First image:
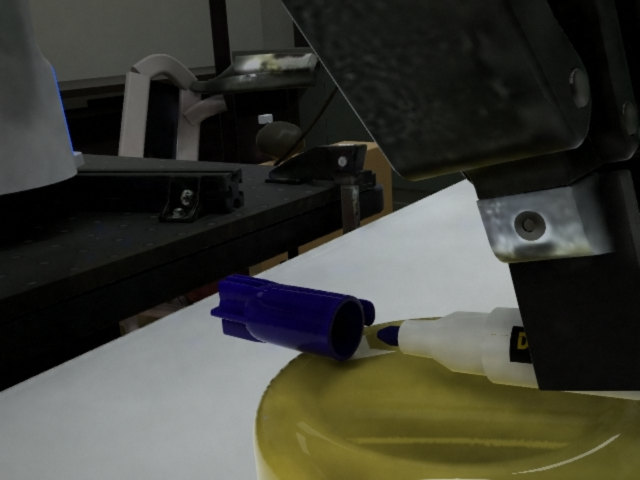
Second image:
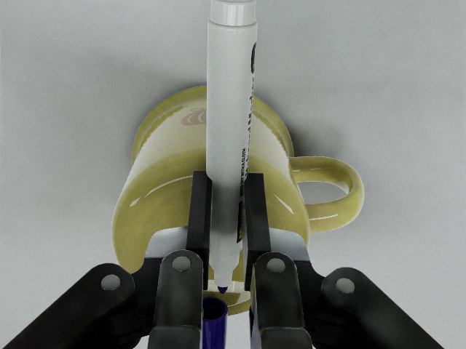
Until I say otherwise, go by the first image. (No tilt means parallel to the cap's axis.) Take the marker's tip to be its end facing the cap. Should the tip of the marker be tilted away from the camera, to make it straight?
No
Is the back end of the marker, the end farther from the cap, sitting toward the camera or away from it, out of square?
Toward the camera
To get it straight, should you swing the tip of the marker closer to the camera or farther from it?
closer
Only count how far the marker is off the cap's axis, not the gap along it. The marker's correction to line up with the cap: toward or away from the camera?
Away
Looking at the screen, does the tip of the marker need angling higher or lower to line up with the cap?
Higher
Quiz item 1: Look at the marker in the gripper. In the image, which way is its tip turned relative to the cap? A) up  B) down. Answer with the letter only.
B
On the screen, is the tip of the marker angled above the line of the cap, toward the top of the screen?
No
